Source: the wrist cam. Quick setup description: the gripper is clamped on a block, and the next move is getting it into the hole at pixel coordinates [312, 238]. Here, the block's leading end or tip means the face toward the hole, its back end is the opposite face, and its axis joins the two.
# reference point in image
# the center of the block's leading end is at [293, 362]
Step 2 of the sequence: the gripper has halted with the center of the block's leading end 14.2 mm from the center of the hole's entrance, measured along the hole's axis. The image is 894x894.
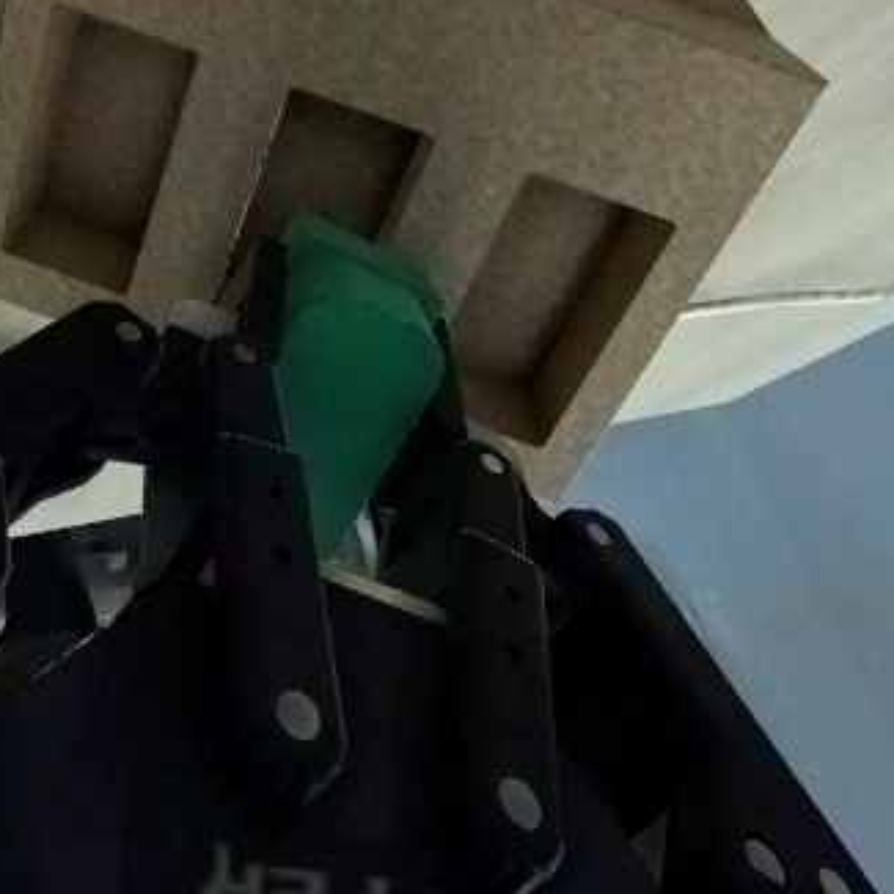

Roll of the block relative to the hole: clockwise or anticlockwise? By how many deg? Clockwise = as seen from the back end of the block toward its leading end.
Clockwise, 9°
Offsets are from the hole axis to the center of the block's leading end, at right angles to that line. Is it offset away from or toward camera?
Away
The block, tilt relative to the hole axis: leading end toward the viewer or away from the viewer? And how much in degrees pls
Away, 13°
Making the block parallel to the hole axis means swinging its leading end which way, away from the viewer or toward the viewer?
Toward
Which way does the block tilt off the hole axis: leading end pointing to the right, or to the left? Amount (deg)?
Left, 9°
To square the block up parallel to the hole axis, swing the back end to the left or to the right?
Left
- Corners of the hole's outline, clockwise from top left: [288, 84], [437, 137], [333, 373], [203, 325]
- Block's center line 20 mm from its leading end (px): [301, 405]
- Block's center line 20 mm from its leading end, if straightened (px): [280, 421]
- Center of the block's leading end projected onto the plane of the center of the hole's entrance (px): [301, 326]
